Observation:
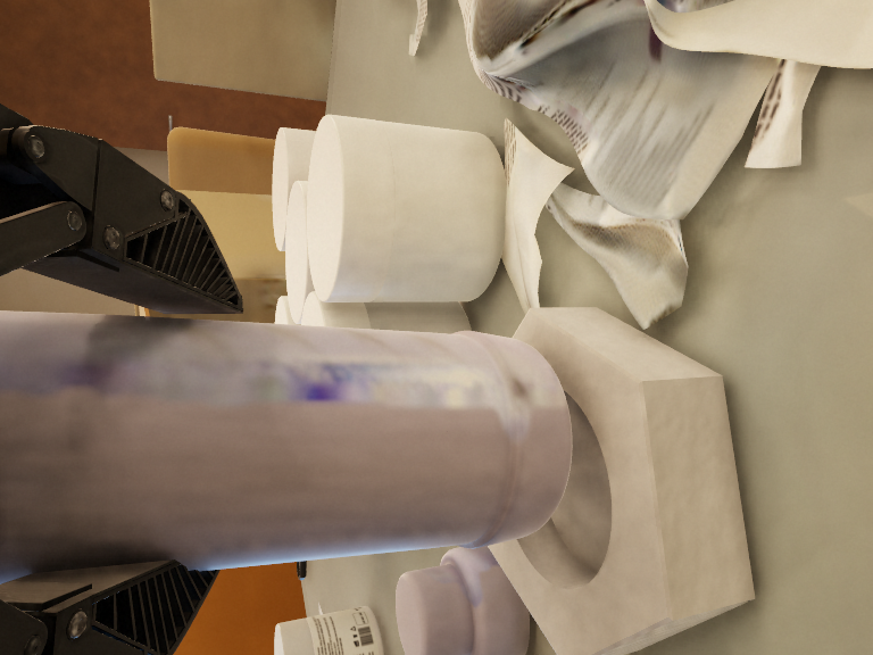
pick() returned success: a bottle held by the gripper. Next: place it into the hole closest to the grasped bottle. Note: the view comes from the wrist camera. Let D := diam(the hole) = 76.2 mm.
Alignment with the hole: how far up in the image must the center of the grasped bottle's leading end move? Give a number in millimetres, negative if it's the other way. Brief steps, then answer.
Leading end at (516, 435), hole at (546, 481)
Gap along the axis ≈ 11.1 mm
Pushed straight in, it lands at (541, 432)
Its miss has a component of 49.4 px up in the image
Scale that way ≈ 2.68 px/mm
Offset = 49.4 / 2.68 = 18.4 mm
=> -18.4
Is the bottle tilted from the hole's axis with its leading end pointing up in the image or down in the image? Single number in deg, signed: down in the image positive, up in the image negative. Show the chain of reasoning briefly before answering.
Leading end at (516, 435)
50 mm back along its center line: (394, 437)
If it were straight, that would be at (389, 447)
The difference has a component of 9.0 px up in the image
At about 2.96 px/mm, that's 9.0 / 2.96 = 3.0 mm
Its tail end leans asin(3.0 / 50) = 3° that way, so its leading end points down in the image
=> 3
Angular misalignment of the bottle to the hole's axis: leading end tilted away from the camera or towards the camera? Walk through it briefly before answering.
Leading end at (516, 435)
50 mm back along its center line: (394, 437)
If it were straight, that would be at (389, 447)
The difference has a component of 4.5 px towards the camera
At about 0.88 px/mm, that's 4.5 / 0.88 = 5.1 mm
Its tail end leans asin(5.1 / 50) = 6° that way, so its leading end points away from the camera
=> Away
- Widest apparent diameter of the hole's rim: 211 px
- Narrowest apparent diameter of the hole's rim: 107 px
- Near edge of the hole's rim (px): (608, 478)
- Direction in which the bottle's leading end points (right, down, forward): [0.89, 0.07, 0.45]
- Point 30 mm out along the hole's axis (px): (475, 491)
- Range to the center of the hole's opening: 23.4 cm
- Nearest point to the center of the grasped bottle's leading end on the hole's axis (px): (521, 485)
